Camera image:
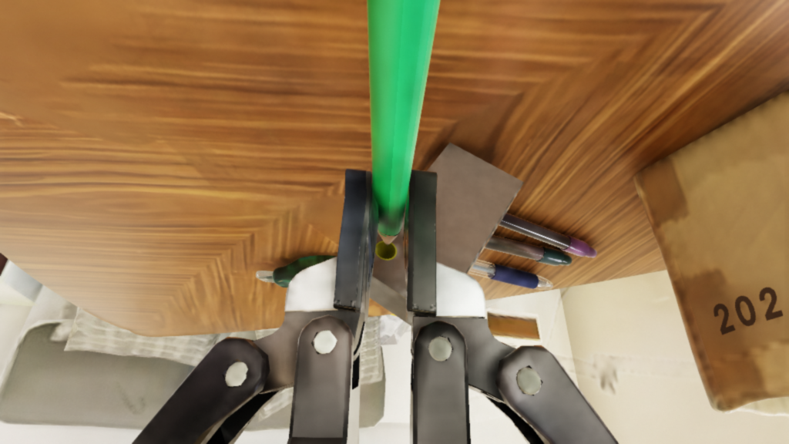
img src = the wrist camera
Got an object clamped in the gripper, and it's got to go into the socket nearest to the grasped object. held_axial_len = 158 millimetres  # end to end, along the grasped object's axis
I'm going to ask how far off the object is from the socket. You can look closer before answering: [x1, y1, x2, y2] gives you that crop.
[320, 190, 420, 290]
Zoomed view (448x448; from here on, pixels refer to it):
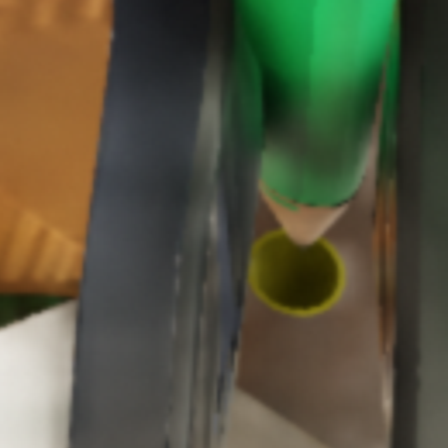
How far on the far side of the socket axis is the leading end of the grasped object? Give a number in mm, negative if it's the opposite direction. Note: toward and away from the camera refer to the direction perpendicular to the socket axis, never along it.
1.1
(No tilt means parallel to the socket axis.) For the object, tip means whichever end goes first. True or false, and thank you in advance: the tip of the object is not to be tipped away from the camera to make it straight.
True
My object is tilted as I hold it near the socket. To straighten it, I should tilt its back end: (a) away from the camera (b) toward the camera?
a
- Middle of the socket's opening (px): [295, 271]
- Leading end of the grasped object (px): [301, 249]
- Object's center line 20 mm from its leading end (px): [307, 172]
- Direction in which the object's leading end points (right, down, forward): [-0.04, 0.34, 0.94]
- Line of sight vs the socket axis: 26 deg
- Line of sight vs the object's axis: 16 deg
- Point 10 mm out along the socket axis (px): [301, 216]
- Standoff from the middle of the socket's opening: 2.1 mm
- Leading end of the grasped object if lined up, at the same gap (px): [296, 260]
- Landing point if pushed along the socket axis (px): [300, 260]
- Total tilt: 11 deg
